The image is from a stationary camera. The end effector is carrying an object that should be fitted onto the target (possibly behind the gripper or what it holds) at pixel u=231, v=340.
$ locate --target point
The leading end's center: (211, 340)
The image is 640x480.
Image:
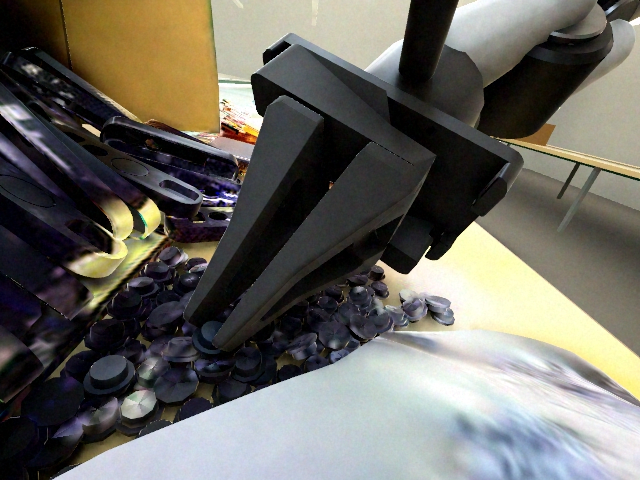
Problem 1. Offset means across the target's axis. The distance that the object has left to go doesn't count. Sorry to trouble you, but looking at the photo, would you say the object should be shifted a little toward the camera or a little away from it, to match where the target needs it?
away
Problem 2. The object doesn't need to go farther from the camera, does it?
Yes, it does.
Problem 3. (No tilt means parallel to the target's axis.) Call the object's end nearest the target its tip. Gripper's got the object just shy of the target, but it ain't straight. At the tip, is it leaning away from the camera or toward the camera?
Away
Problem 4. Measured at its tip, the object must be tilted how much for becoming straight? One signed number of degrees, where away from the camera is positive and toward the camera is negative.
-5°
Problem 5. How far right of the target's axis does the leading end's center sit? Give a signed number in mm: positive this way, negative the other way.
-7.3
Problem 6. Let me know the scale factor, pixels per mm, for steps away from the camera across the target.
2.0
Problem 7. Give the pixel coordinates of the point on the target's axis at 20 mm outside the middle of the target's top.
(235, 299)
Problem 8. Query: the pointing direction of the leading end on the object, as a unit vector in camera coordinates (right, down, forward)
[-0.43, 0.80, 0.43]
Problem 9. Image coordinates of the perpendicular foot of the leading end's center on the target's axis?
(232, 329)
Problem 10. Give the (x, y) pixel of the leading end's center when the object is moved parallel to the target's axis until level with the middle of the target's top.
(210, 352)
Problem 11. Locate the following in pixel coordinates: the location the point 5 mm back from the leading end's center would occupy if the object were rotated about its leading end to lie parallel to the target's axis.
(211, 329)
